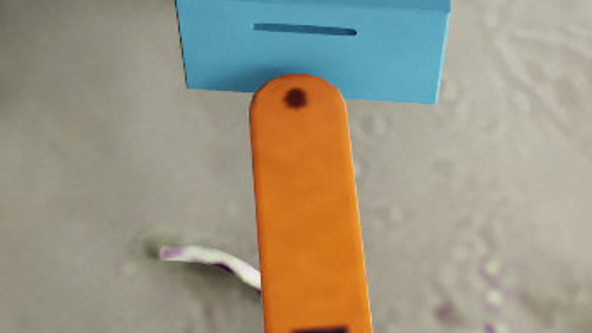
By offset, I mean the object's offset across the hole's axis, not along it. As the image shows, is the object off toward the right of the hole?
No
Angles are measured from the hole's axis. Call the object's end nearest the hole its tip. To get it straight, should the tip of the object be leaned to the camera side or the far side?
Lean it 3° to the far side.
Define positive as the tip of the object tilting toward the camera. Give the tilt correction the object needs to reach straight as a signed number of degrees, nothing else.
-3
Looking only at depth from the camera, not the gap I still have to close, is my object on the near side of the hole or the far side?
It's on the far side.
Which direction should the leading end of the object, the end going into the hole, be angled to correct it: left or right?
right
